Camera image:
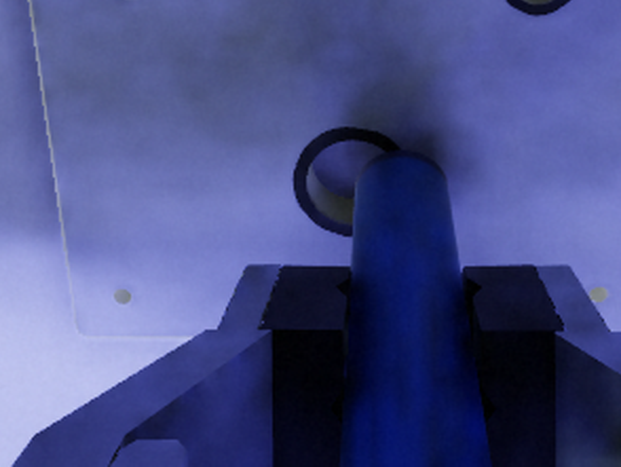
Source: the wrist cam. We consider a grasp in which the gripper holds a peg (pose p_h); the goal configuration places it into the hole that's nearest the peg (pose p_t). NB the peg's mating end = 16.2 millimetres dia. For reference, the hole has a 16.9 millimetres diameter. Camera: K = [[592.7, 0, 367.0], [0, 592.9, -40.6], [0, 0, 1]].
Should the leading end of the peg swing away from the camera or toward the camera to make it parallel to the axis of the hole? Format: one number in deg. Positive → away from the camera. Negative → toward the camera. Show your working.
If it were straight, the peg would be seen about 33° from end-on
It's seen about 41° from end-on
Its back end leans 41 - 33 = 8° away from the camera, so its leading end points toward the camera
So: +8
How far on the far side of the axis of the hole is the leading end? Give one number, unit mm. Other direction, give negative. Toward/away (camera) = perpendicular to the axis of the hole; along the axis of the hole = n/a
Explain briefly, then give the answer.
Leading end at [401, 186], hole at [353, 183]
Gap along the axis ≈ 2.8 mm
Pushed straight in, it lands at [400, 177]
Its miss has a component of 6.2 px toward the camera
Scale that way ≈ 4.98 px/mm
Offset = 6.2 / 4.98 = 1.2 mm
So: -1.2
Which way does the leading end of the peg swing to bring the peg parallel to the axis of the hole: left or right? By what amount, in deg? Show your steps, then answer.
Leading end at [401, 186]
30 mm back along its center line: [408, 350]
If it were straight, that would be at [410, 325]
The difference has a component of 2.0 px left
At about 7.87 px/mm, that's 2.0 / 7.87 = 0.3 mm
Its back end leans asin(0.3 / 30) = 1° that way, so its leading end points right
So: 1 degree left
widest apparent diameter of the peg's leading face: 92 px
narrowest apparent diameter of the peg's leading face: 74 px
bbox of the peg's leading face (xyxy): [355, 148, 447, 223]
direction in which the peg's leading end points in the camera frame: [0.02, -0.34, 0.94]
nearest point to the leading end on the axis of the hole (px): [353, 192]
